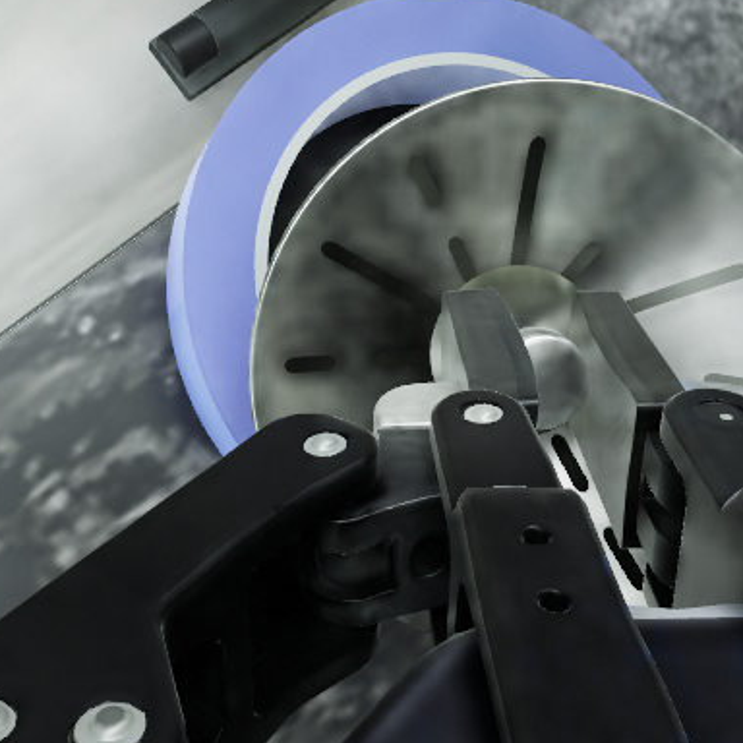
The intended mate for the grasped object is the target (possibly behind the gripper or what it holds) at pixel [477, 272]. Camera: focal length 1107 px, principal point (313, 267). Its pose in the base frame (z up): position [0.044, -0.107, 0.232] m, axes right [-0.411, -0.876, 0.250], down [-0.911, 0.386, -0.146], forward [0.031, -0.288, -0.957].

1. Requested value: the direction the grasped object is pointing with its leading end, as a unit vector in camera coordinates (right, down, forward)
[-0.03, -0.12, 0.99]
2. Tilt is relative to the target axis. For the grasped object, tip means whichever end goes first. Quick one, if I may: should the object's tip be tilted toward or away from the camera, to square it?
Toward
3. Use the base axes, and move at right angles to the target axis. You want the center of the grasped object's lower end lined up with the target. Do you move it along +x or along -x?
+x
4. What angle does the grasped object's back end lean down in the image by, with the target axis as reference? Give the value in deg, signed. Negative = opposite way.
11
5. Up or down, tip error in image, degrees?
Up 11°
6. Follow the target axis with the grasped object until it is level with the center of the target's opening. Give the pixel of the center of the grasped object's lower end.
(475, 356)
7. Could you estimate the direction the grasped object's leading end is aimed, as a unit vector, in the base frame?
[0.15, -0.31, -0.94]
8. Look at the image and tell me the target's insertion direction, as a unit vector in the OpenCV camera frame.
[-0.25, 0.15, 0.96]
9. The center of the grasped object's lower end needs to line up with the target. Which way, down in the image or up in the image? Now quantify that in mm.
up, 14 mm
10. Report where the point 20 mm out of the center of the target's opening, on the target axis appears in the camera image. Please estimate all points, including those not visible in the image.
(527, 254)
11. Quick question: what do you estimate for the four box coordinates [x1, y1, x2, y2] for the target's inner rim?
[268, 64, 668, 491]
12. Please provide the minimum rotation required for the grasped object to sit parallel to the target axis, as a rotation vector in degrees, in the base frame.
[18, 9, 0]
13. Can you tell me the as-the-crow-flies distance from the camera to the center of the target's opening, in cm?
19.8 cm
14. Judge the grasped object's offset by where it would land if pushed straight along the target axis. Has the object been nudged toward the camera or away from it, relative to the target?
Toward it
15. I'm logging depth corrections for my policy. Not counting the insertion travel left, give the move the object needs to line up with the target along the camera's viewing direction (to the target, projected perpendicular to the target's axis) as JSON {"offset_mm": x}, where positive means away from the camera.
{"offset_mm": 5}
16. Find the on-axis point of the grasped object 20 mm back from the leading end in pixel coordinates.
(545, 376)
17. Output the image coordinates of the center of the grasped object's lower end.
(516, 349)
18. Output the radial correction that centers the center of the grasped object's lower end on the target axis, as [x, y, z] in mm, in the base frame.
[13.2, -7.2, 0.0]
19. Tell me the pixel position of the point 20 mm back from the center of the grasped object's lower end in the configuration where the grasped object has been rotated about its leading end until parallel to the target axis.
(575, 339)
